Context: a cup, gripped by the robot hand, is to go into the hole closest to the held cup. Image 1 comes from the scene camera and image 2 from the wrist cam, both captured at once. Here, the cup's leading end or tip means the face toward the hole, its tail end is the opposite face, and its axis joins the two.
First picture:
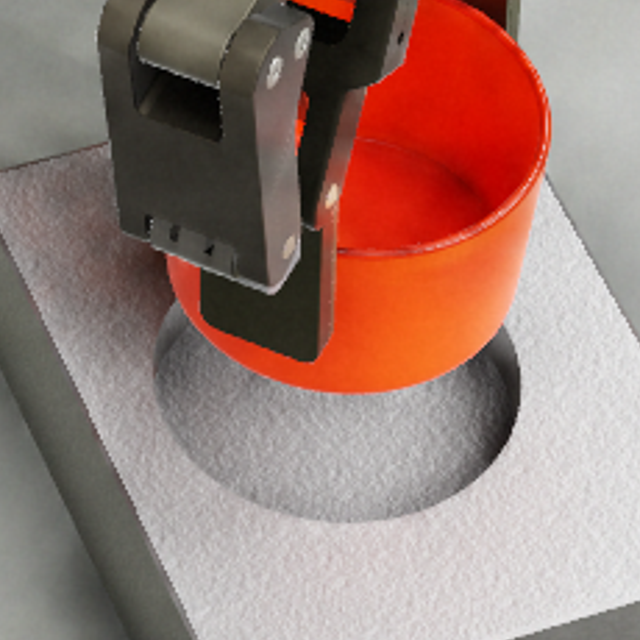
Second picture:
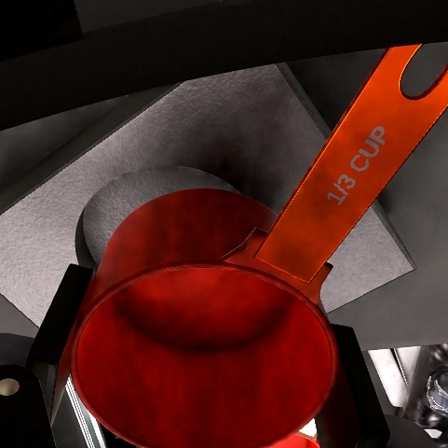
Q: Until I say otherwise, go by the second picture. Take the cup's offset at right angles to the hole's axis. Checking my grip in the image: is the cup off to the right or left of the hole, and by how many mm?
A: Right, 11 mm
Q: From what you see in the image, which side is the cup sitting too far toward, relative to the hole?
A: The right
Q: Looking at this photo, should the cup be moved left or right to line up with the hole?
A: It should be moved left.
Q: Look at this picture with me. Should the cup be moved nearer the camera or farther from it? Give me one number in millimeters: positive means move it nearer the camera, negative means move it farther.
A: -4 mm
